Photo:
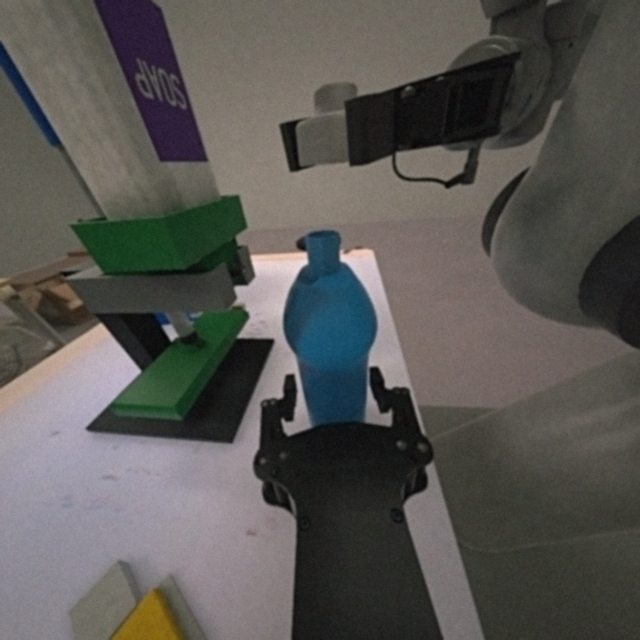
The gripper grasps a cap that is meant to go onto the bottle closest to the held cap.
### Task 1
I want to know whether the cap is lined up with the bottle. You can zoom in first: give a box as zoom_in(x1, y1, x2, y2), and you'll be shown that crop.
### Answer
zoom_in(230, 60, 440, 270)
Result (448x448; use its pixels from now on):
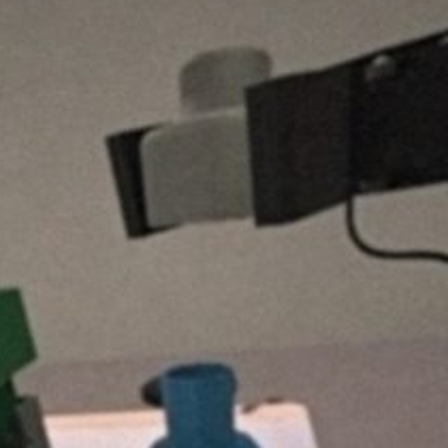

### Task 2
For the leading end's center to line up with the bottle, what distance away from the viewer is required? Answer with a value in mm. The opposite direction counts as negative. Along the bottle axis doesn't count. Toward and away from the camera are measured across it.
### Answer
-2

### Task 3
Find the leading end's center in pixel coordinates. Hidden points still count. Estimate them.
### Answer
(228, 219)

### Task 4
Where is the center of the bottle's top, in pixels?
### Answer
(196, 371)

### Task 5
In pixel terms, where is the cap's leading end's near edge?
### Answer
(231, 218)

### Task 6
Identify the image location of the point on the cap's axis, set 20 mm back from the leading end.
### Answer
(224, 88)

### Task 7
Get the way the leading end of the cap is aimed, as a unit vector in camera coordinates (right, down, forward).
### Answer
[0.08, 0.82, 0.57]

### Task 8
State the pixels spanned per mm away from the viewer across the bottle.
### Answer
1.1

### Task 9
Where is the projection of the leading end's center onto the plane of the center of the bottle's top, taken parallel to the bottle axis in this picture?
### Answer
(232, 366)

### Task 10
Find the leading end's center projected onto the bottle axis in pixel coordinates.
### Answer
(185, 224)
